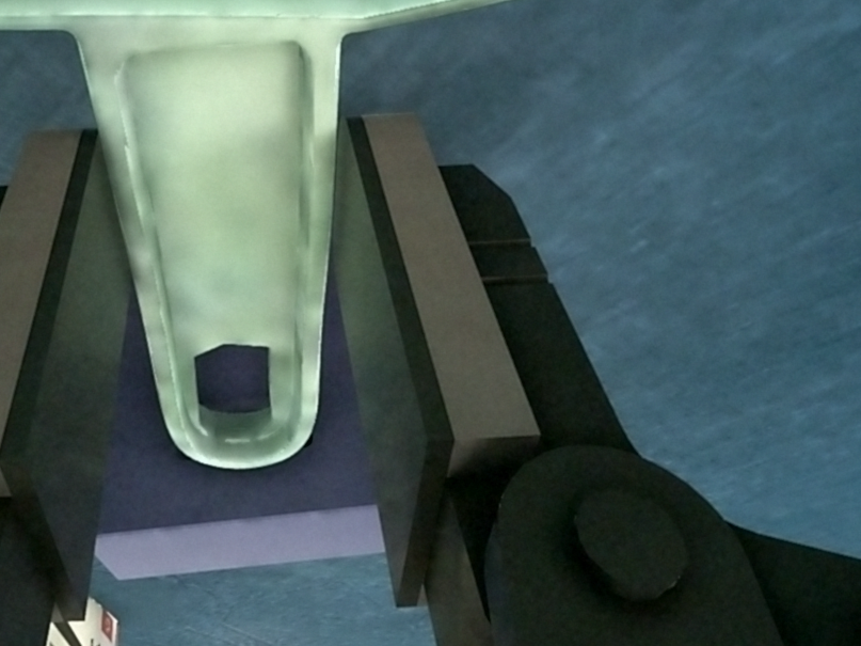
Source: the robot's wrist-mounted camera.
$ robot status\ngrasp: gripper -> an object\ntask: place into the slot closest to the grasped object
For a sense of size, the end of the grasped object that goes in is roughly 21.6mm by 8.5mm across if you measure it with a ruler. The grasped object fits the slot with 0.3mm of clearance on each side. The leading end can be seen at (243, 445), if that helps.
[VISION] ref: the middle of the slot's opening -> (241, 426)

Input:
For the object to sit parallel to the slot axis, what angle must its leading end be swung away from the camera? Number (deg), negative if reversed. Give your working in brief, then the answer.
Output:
Leading end at (243, 445)
50 mm back along its center line: (223, 227)
If it were straight, that would be at (180, 260)
The difference has a component of 19.7 px away from the camera
At about 7.26 px/mm, that's 19.7 / 7.26 = 2.7 mm
Its tail end leans asin(2.7 / 50) = 3° that way, so its leading end points toward the camera
Answer: 3
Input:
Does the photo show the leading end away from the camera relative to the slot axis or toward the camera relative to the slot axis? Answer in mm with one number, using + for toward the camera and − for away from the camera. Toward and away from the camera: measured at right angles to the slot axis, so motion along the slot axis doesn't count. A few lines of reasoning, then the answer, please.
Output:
Leading end at (243, 445), slot at (241, 426)
Gap along the axis ≈ 2.1 mm
Pushed straight in, it lands at (244, 450)
Its miss has a component of 24.1 px toward the camera
Scale that way ≈ 6.02 px/mm
Offset = 24.1 / 6.02 = 4.0 mm
Answer: 4.0
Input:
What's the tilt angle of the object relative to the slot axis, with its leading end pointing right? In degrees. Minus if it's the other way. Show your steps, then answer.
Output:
Leading end at (243, 445)
50 mm back along its center line: (223, 227)
If it were straight, that would be at (180, 260)
The difference has a component of 51.4 px right
At about 9.19 px/mm, that's 51.4 / 9.19 = 5.6 mm
Its tail end leans asin(5.6 / 50) = 6° that way, so its leading end points left
Answer: -6
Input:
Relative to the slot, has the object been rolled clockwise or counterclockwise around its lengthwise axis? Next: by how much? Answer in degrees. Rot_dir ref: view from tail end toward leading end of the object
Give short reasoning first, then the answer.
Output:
Across its leading end, its midline runs from (210, 446) to (276, 443)
Matched to the slot, that would run from (210, 447) to (275, 443)
So it's rolled about 2° clockwise
Answer: clockwise, 2 deg
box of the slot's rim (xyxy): [174, 391, 313, 461]
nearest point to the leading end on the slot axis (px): (239, 420)
